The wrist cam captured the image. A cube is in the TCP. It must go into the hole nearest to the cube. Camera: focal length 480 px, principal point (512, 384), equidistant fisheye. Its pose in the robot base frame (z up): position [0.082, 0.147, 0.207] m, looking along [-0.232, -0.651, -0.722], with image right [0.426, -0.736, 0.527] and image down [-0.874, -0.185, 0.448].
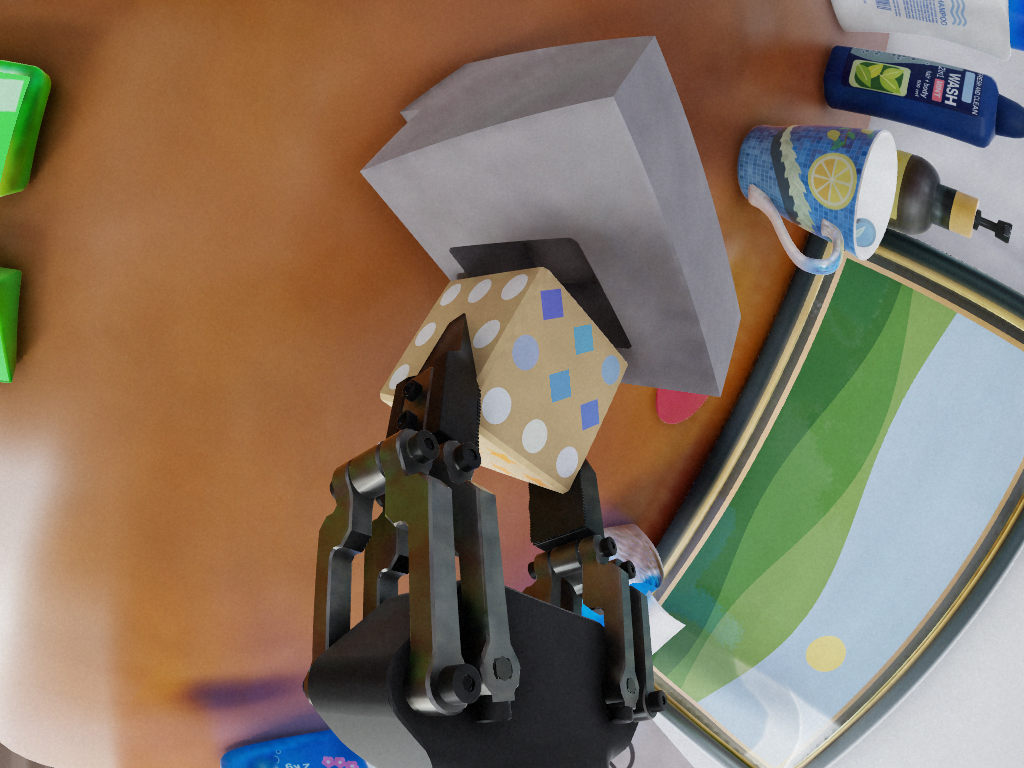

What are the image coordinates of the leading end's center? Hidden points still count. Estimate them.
(538, 318)
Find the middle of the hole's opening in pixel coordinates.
(540, 297)
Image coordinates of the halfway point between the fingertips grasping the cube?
(507, 359)
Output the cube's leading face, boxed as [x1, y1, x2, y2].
[450, 262, 631, 362]
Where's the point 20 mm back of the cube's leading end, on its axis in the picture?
(513, 363)
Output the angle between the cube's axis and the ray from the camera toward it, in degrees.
64°
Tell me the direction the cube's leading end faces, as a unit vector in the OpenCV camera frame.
[0.45, -0.84, 0.30]
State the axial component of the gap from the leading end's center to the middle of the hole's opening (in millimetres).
3.2 mm
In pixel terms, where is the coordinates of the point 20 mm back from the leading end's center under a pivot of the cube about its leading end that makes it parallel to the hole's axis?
(515, 363)
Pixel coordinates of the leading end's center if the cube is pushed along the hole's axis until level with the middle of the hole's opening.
(542, 311)
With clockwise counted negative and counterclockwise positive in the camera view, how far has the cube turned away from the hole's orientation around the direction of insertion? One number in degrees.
+10°
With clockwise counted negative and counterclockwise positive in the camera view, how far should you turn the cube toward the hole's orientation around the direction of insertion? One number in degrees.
-10°
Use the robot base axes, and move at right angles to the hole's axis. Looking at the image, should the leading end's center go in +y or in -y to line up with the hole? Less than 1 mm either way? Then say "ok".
+y
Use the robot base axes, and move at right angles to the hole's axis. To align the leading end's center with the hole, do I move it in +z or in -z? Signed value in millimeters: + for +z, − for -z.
3.5
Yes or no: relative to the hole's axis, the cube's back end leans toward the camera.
No
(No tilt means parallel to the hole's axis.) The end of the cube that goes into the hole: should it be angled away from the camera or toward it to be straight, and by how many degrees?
Away from the camera, 4°
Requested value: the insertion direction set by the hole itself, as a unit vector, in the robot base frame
[0.83, -0.39, -0.40]
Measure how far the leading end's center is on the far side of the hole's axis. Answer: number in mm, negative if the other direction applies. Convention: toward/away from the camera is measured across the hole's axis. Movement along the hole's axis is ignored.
8.6
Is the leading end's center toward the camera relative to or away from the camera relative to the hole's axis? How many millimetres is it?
Away, 8.6 mm
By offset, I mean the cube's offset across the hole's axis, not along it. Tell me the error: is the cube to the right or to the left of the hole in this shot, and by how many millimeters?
To the right, 2.9 millimeters
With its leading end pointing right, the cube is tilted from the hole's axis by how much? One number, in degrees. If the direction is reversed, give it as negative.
1
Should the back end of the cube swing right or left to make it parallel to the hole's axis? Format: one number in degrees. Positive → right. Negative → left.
1
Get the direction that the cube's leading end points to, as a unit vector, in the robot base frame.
[0.86, -0.37, -0.35]
